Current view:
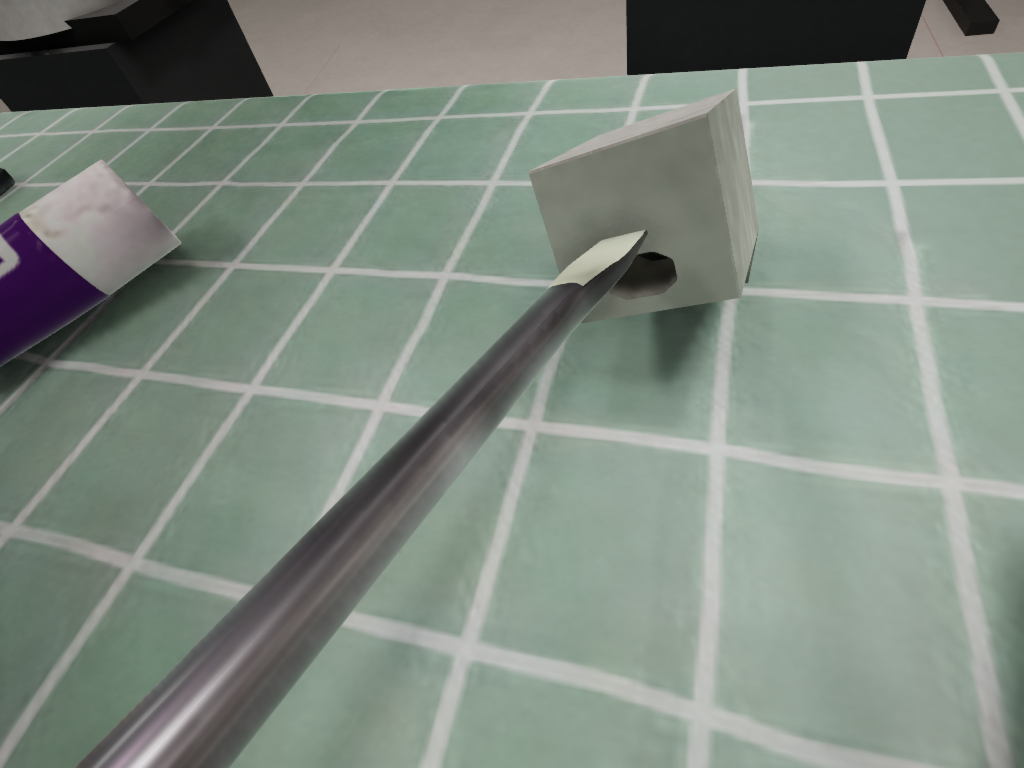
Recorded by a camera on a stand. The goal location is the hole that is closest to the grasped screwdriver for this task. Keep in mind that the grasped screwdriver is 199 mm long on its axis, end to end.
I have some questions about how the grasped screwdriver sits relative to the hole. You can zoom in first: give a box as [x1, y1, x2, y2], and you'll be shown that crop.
[460, 120, 730, 390]
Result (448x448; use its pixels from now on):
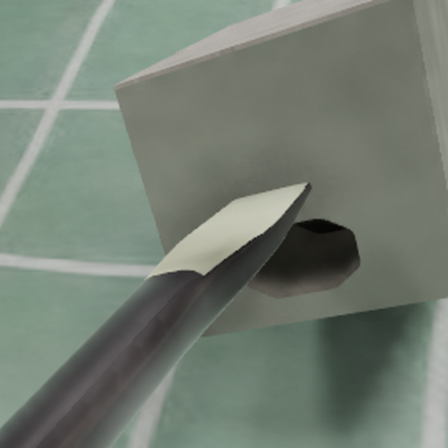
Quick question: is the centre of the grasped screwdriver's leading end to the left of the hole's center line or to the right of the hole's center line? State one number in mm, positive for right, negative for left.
-1
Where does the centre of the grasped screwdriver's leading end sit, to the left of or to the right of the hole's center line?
Left
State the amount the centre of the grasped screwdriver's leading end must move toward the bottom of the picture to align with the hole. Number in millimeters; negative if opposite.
+10
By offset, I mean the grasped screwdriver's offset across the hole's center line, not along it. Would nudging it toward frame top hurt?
Yes
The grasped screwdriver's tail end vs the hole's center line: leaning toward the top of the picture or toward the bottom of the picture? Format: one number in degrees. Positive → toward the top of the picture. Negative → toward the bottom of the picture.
-1
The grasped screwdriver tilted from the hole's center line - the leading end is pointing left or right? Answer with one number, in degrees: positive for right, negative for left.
+1
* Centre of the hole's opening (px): [297, 259]
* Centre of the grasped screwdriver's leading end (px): [271, 195]
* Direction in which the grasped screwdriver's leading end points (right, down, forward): [0.42, -0.50, 0.75]
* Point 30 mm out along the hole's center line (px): [214, 380]
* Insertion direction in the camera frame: [0.41, -0.49, 0.77]
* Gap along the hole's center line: 10 mm
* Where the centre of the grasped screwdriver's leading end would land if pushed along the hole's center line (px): [296, 166]
